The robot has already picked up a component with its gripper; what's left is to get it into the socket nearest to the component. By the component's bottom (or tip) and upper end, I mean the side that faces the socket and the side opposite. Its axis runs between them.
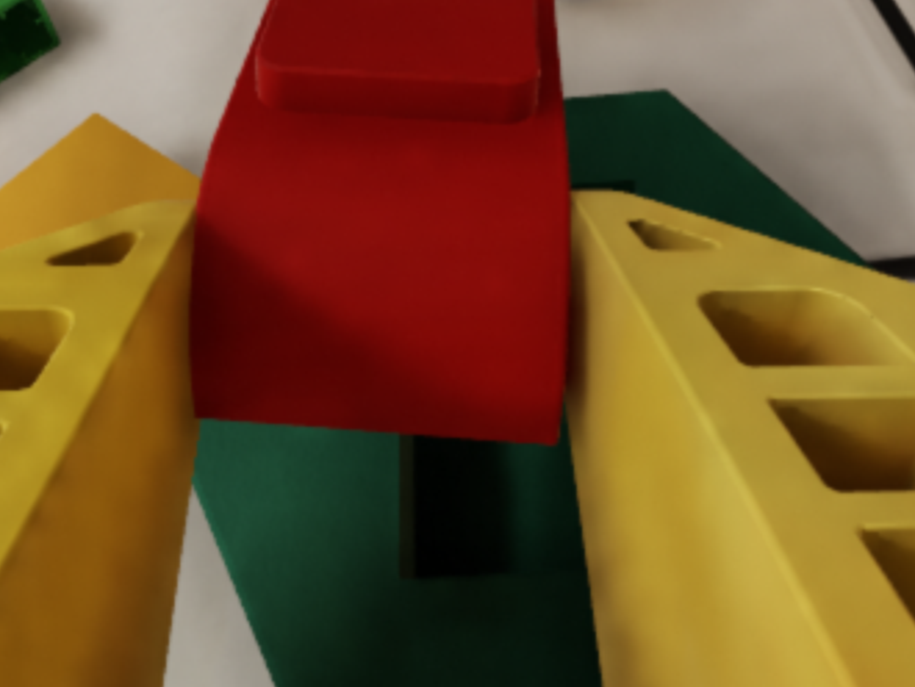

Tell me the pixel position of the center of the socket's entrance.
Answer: (534,350)
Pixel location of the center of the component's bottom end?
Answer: (396,234)
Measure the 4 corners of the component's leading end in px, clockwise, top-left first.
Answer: (289,94), (540,109), (558,445), (187,417)
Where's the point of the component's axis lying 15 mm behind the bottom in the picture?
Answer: (398,120)
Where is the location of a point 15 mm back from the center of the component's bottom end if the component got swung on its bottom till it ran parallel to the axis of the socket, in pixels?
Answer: (377,140)
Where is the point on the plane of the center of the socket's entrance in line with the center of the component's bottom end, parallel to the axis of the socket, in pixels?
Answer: (423,360)
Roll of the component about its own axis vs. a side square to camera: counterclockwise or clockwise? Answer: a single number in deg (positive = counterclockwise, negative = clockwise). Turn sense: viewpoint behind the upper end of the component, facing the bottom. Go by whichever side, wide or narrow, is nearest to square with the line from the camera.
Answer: -5
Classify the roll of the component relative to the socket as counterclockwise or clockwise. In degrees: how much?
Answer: 4 degrees clockwise
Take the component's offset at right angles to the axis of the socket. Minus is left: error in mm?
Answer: -13.5 mm
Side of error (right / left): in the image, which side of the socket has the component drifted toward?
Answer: Left
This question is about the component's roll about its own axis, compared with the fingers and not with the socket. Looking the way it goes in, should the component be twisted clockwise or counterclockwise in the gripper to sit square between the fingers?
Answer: It should be twisted counterclockwise in the gripper.
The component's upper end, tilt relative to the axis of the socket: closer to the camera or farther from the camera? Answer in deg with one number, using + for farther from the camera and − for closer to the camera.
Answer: 10
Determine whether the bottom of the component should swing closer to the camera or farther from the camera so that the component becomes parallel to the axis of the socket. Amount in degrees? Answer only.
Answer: 10 degrees farther
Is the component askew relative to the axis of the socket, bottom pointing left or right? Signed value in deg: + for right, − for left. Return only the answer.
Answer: -8
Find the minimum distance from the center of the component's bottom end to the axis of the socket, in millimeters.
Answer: 13.5
